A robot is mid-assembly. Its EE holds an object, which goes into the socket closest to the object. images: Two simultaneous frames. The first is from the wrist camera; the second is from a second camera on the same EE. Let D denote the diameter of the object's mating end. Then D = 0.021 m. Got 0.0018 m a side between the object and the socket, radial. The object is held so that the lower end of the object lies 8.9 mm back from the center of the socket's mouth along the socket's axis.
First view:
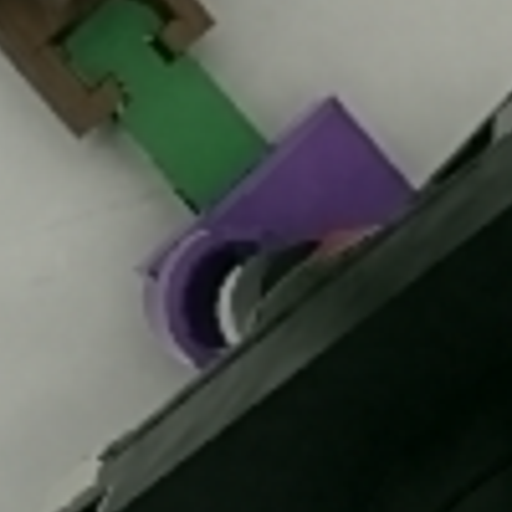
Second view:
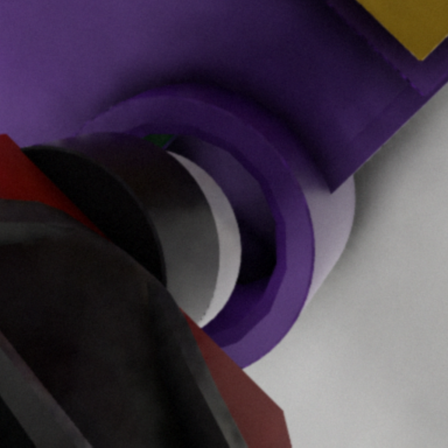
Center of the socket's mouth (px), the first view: [241, 302]
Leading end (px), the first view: [262, 309]
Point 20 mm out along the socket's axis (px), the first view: [268, 307]
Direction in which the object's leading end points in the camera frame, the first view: [-0.30, 0.11, 0.95]
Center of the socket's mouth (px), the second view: [170, 239]
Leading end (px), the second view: [155, 241]
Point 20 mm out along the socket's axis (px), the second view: [114, 287]
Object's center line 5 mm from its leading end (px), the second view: [138, 248]
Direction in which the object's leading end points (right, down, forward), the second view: [0.40, 0.00, 0.92]
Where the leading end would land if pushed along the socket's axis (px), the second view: [178, 222]
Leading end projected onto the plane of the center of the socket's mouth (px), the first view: [250, 307]

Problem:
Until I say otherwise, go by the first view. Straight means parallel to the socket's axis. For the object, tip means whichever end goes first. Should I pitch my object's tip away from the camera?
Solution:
Yes.

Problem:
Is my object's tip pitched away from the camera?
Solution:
No.

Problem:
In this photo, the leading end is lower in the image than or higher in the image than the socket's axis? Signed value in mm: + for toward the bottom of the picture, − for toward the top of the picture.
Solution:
0.7

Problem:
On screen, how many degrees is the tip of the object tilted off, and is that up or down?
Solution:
4°, down

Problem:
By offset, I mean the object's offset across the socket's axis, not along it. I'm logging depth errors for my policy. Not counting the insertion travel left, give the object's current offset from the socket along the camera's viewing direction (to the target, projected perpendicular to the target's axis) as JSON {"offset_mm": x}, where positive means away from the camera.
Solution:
{"offset_mm": 2.3}

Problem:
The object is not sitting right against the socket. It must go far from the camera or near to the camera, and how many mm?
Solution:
Near to the camera, by 2.3 mm.

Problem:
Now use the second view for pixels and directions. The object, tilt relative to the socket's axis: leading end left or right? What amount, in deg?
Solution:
Right, 3°

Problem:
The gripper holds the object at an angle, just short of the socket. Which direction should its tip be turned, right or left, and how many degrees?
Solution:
Left, 3 degrees
